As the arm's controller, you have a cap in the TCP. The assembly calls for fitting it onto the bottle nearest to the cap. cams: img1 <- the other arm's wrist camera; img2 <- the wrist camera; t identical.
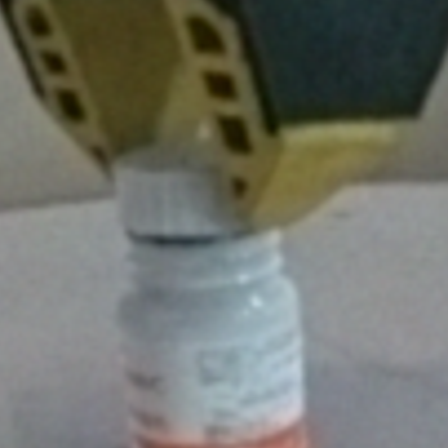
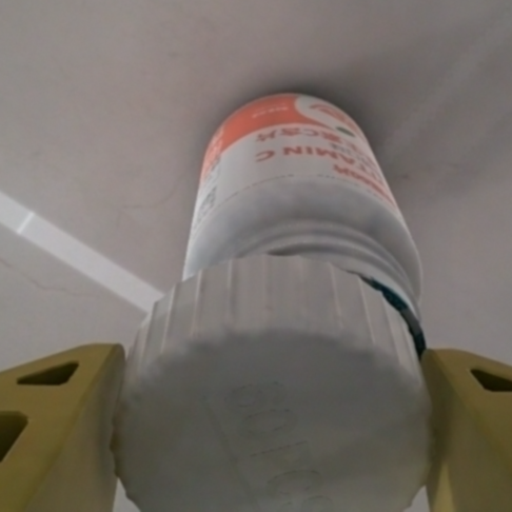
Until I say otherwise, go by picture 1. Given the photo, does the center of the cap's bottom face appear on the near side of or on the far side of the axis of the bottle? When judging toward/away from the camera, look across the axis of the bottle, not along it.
Near side
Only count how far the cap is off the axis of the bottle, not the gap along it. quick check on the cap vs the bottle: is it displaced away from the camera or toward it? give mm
toward the camera, 6 mm
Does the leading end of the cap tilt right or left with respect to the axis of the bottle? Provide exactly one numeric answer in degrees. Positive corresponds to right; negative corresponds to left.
-1
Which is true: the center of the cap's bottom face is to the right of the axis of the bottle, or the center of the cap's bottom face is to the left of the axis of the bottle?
Right
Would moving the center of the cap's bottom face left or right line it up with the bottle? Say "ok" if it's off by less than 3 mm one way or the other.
ok
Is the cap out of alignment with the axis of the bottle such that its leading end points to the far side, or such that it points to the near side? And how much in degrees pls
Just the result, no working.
0°
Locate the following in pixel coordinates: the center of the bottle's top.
[199, 221]
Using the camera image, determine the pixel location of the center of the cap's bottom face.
[209, 214]
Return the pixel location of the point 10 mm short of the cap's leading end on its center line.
[207, 174]
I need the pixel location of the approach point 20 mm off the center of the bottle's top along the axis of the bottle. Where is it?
[193, 143]
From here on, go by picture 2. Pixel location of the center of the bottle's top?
[312, 369]
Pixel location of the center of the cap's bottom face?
[272, 375]
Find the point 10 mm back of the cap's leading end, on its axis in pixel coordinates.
[273, 427]
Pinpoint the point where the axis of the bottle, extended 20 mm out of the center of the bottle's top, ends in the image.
[325, 475]
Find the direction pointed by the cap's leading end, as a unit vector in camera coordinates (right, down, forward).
[-0.02, -0.42, 0.91]
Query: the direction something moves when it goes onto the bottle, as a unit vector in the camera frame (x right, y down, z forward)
[-0.02, -0.40, 0.92]
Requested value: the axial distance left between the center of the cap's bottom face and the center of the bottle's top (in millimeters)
3 mm
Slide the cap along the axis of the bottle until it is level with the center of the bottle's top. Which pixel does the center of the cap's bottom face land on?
[271, 360]
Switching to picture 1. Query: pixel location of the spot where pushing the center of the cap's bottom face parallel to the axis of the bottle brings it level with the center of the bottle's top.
[210, 226]
